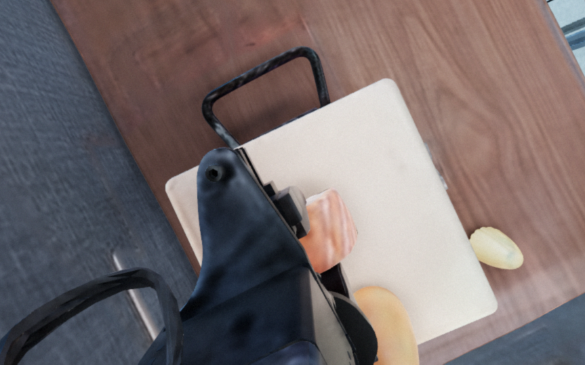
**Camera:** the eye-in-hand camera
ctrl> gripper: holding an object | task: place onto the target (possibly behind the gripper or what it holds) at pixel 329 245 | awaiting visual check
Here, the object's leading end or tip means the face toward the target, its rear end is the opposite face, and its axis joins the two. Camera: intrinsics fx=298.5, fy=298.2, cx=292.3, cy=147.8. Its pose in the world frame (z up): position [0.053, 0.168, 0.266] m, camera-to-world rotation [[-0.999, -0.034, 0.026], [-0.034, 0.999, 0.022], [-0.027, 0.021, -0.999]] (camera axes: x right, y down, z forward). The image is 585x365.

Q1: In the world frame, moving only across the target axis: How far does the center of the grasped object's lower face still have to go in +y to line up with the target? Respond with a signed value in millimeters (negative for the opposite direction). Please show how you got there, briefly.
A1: Move right ≈ 11.8 mm, along [-0.98, -0.20, 0.00]
Move away from the camera ≈ 14.9 mm, along [-0.20, 0.98, 0.00]
y: 11.8 × -0.2 + 14.9 × 0.98 = 12.2 mm
Final answer: 12.2

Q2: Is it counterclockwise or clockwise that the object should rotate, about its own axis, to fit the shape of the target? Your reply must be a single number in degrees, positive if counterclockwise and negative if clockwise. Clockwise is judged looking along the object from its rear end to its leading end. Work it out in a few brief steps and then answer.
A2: Across its leading end, its midline runs from [261, 252] to [348, 208]
Matched to the target, that would run from [260, 250] to [349, 210]
So it's rolled about 3° counterclockwise
Final answer: -3

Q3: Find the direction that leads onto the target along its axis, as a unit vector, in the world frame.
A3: [0.00, 0.00, -1.00]

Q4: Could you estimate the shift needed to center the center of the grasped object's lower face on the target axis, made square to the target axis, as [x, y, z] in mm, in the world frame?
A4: [-14.6, 12.2, 0.0]

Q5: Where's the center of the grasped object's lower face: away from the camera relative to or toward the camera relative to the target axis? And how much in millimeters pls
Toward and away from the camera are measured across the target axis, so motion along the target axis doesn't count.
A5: toward, 14.9 mm

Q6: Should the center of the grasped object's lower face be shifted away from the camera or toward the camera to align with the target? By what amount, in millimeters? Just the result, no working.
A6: away, 14.9 mm

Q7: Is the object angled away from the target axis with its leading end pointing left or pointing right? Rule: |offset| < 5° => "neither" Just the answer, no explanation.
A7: neither

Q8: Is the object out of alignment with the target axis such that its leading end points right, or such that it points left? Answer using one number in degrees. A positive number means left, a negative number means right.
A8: -1

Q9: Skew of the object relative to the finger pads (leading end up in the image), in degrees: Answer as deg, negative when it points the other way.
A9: -1
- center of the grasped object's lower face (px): [304, 230]
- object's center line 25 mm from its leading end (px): [304, 248]
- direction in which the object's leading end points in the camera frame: [0.04, -0.02, 1.00]
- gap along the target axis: 14.4 mm
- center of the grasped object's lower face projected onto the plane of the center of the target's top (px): [304, 223]
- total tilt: 1°
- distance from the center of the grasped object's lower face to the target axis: 19.0 mm
